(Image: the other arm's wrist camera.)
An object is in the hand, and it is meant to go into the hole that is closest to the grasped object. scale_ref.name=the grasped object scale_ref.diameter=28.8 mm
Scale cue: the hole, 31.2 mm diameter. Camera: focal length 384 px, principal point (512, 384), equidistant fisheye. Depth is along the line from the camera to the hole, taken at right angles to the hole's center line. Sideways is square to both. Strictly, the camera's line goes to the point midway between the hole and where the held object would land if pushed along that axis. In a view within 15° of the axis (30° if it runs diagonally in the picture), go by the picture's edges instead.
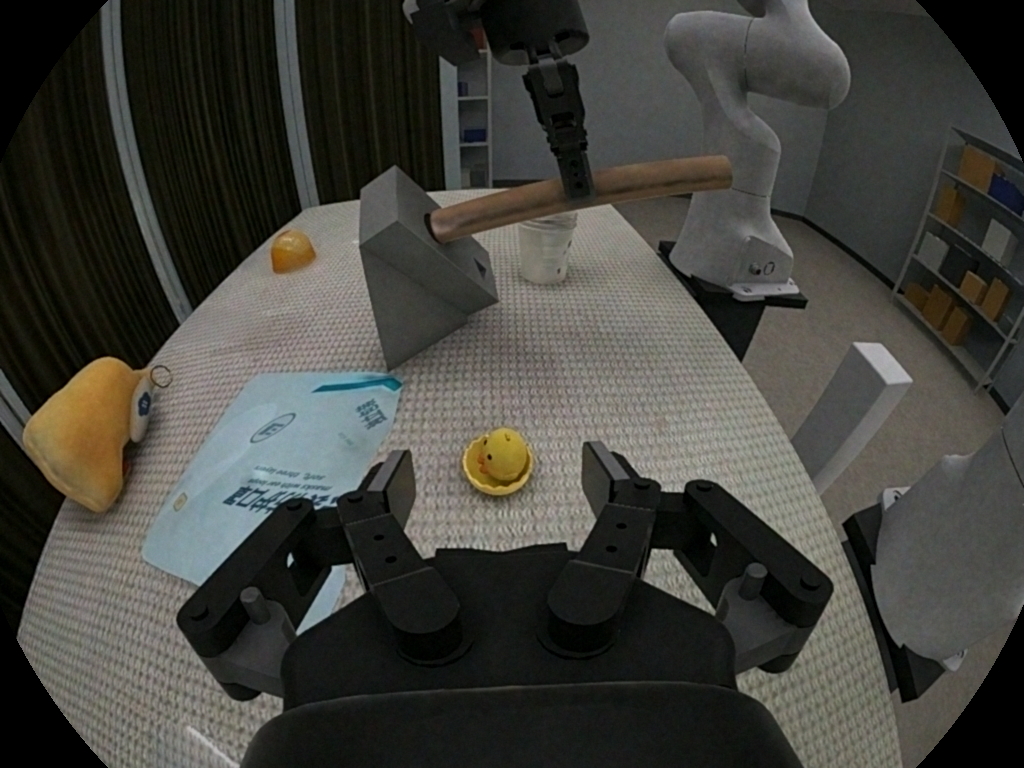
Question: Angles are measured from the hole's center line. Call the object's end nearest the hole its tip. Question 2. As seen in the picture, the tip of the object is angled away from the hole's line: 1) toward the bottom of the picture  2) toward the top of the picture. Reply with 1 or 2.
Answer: 2
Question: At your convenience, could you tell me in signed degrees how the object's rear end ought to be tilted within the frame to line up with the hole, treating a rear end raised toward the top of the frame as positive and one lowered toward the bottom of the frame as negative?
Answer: +12°
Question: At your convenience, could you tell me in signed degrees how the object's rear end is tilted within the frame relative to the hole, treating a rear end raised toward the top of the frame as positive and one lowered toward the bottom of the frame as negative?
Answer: -12°
